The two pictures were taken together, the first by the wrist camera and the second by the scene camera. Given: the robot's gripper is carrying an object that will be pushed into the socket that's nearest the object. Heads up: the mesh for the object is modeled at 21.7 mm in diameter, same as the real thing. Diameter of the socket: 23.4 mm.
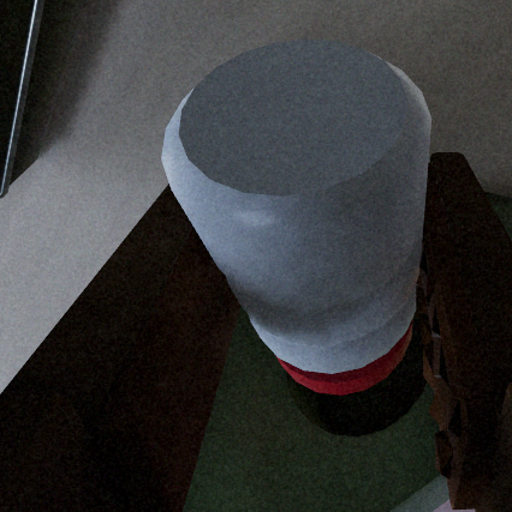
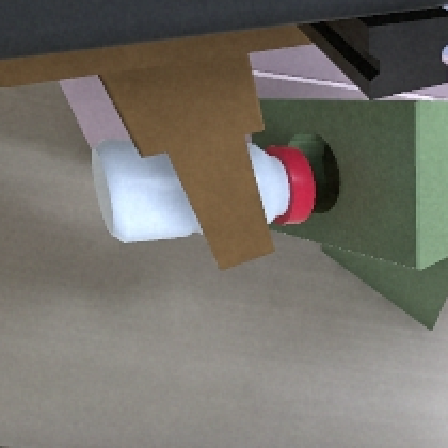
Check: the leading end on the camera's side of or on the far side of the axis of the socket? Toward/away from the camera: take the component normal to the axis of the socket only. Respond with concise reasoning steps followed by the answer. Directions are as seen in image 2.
Image 2: leading end at (298, 185), socket at (311, 173)
Image 1: leading end at (343, 322), socket at (357, 350)
Let g be the gap along the axis, d the offset away from image 2's camera, and s the offset downward in image 2
s ≈ 2.7 mm
In image 2 it looks 4.4 mm out along the axis: 0.78 g + 0.62 d - 0.01 s = 4.4
In image 1 it looks 1.0 mm across the axis (right is positive): 1.0 d + 0.01 s = 1.0
Solving: g = 4.9 mm, d = 1.0 mm
=> Far side
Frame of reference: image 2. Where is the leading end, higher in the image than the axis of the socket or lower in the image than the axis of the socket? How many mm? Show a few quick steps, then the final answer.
Leading end at (298, 185), socket at (311, 173)
Gap along the axis ≈ 4.8 mm
Pushed straight in, it lands at (311, 183)
Its miss has a component of 9.7 px down in the image
Scale that way ≈ 3.57 px/mm
Offset = 9.7 / 3.57 = 2.7 mm
=> Lower, 2.7 mm
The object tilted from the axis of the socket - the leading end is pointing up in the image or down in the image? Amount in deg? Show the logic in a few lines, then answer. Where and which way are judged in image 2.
Leading end at (298, 185)
30 mm back along its center line: (177, 189)
If it were straight, that would be at (189, 202)
The difference has a component of 15.0 px up in the image
At about 4.53 px/mm, that's 15.0 / 4.53 = 3.3 mm
Its back end leans asin(3.3 / 30) = 6° that way, so its leading end points down in the image
=> Down, 6°
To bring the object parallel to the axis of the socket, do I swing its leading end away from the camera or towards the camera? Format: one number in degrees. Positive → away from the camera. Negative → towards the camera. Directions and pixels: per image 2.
10
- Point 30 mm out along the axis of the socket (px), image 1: (282, 261)
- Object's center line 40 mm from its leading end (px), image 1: (302, 139)
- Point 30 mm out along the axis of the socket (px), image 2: (208, 187)
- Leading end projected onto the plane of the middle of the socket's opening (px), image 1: (352, 333)
